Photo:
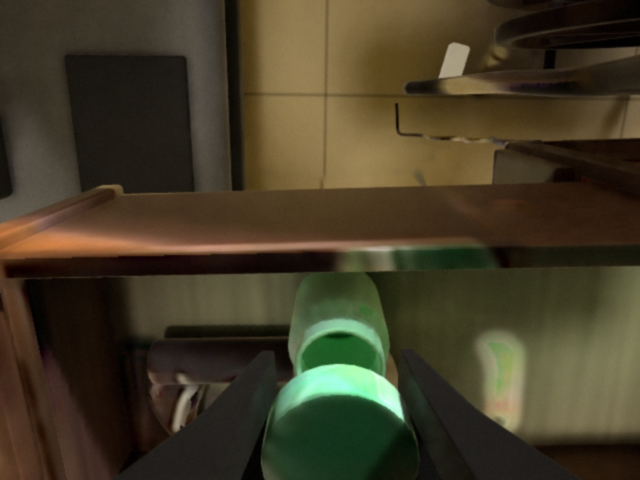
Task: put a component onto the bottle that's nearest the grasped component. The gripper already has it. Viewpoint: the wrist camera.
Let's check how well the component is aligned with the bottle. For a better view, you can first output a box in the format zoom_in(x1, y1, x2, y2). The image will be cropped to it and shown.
zoom_in(190, 200, 470, 480)
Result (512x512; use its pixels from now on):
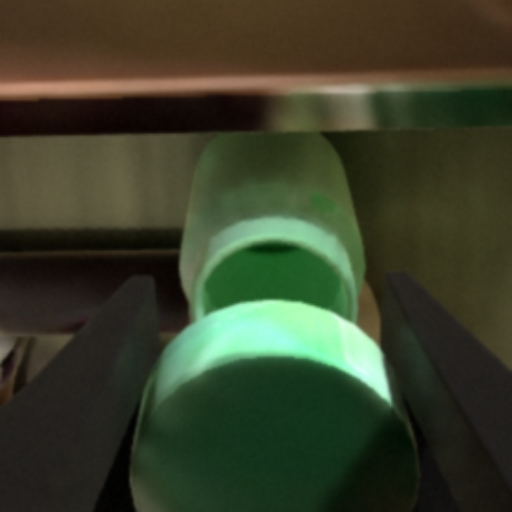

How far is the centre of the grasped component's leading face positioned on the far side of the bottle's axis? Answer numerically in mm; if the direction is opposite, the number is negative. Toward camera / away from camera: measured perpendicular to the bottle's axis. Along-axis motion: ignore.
-5.1

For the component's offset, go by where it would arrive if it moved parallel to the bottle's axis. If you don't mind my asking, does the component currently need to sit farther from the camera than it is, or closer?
farther
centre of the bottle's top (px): (273, 312)
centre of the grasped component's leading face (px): (271, 413)
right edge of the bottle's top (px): (359, 310)
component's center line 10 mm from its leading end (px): (274, 476)
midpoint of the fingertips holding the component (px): (269, 310)
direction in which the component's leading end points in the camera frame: [0.01, -0.27, 0.96]

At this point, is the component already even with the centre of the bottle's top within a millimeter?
no
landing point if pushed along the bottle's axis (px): (268, 281)
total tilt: 1 deg
